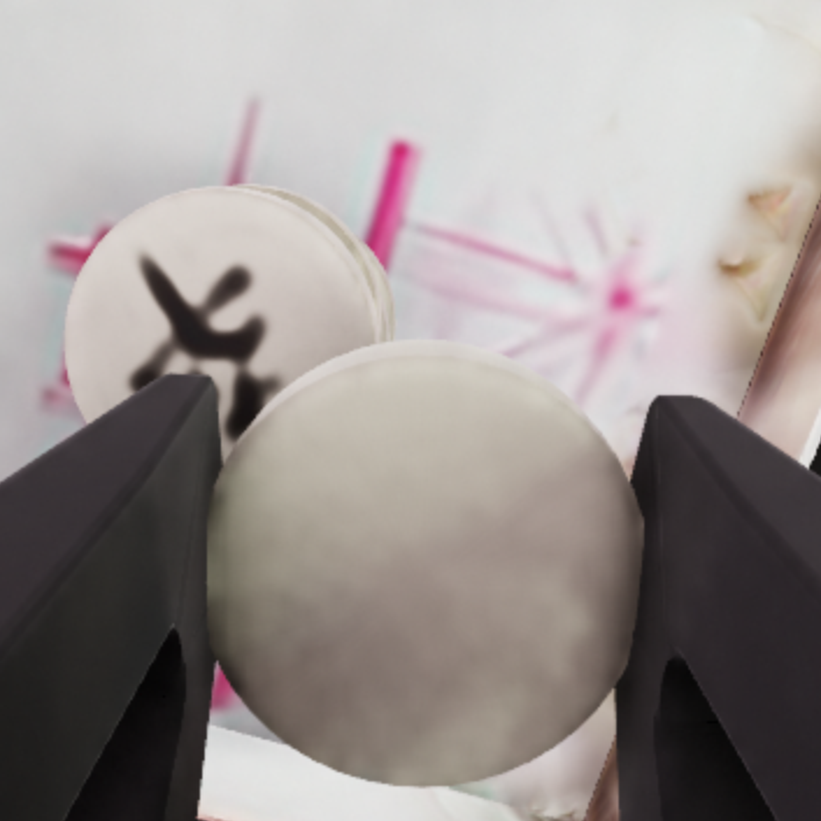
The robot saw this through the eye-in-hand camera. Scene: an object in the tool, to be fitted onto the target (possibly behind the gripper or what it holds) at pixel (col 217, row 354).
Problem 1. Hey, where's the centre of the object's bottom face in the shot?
(419, 537)
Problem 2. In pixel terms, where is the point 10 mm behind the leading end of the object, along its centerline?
(420, 584)
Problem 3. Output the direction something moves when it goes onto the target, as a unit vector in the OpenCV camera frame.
[0.05, -0.28, 0.96]
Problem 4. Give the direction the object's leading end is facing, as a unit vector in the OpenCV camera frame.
[0.06, -0.27, 0.96]
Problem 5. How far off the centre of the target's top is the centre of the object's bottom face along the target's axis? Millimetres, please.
Can't tell exactly when looking along the axis: probably 13 to 24 mm. A look from the side would help.
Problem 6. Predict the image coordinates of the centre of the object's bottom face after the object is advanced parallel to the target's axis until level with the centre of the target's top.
(415, 465)
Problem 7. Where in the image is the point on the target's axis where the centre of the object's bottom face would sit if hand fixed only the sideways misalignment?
(165, 397)
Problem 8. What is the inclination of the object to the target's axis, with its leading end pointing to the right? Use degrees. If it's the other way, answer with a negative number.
0
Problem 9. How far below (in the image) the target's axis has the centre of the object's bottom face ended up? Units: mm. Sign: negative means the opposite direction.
9.3
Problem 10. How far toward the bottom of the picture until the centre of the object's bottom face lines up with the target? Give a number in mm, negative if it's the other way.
-9.3
